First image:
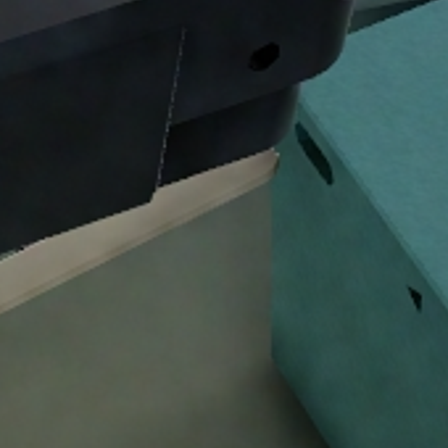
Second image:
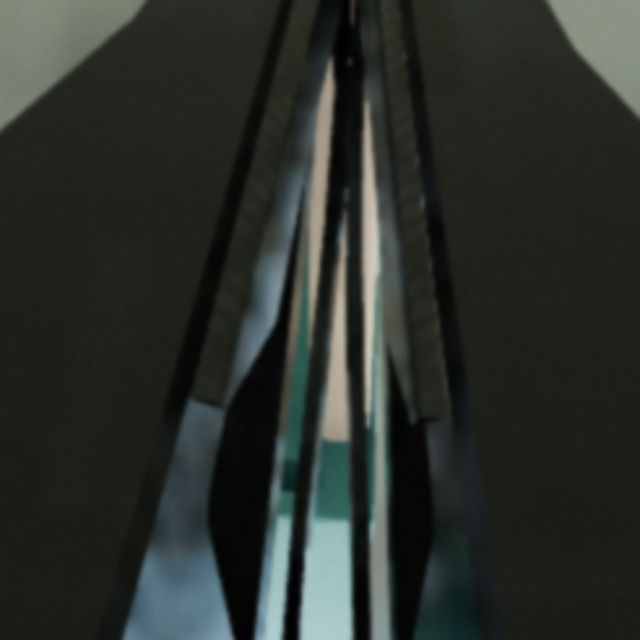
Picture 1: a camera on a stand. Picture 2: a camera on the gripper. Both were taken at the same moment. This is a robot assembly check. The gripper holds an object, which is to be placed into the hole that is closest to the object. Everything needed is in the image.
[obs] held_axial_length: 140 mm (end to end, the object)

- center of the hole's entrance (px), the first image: (314,153)
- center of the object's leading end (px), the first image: (275,151)
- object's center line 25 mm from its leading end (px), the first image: (72,252)
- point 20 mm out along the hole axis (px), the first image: (142,223)
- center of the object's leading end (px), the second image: (339,438)
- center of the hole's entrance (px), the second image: (284,475)
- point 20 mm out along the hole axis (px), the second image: (296,368)
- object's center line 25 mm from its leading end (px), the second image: (342,289)
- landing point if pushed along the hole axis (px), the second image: (337,446)
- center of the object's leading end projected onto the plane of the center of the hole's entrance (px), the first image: (290,145)
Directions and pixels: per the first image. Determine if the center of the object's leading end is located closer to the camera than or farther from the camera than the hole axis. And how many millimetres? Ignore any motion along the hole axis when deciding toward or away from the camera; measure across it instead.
farther, 6 mm
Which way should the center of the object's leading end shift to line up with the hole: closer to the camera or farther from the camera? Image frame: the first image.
closer
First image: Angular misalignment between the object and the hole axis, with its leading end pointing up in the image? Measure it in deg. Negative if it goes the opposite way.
+4.1
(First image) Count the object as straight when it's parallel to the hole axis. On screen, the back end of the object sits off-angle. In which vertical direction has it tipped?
Down
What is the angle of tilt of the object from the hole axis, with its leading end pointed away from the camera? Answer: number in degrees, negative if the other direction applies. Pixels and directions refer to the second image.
-1.3
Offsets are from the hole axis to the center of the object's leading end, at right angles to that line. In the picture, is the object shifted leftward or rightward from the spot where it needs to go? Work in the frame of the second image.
It's shifted rightward.
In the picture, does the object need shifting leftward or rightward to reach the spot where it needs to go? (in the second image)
It needs shifting leftward.
